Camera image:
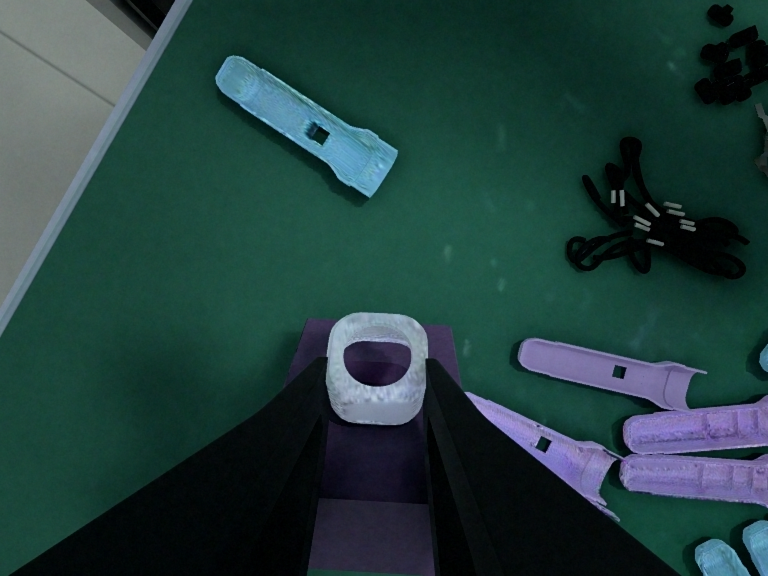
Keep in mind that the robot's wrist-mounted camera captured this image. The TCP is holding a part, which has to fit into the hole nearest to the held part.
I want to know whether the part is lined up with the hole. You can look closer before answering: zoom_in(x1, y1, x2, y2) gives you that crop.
zoom_in(240, 290, 460, 510)
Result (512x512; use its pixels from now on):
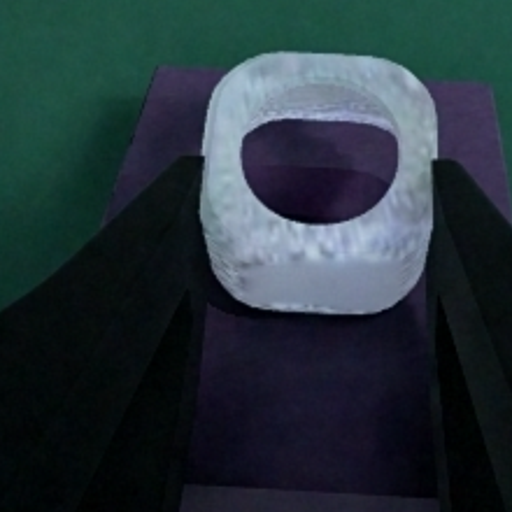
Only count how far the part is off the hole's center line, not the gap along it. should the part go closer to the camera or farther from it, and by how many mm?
farther from the camera, 6.7 mm
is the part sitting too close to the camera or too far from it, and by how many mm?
too close to the camera, 6.7 mm
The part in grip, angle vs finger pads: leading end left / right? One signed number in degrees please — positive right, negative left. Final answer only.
-1
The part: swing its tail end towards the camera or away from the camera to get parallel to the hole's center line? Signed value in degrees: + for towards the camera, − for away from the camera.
-24
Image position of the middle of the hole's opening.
(303, 236)
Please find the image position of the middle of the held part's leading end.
(319, 206)
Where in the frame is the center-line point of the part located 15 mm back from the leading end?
(319, 149)
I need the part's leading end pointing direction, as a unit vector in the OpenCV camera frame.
[-0.02, 0.59, 0.81]
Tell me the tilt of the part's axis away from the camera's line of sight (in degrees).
24°
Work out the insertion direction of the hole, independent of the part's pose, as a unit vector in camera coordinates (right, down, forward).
[-0.04, 0.87, 0.49]
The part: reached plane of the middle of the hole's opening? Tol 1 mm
no
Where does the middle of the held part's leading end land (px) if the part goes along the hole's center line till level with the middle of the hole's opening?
(316, 273)
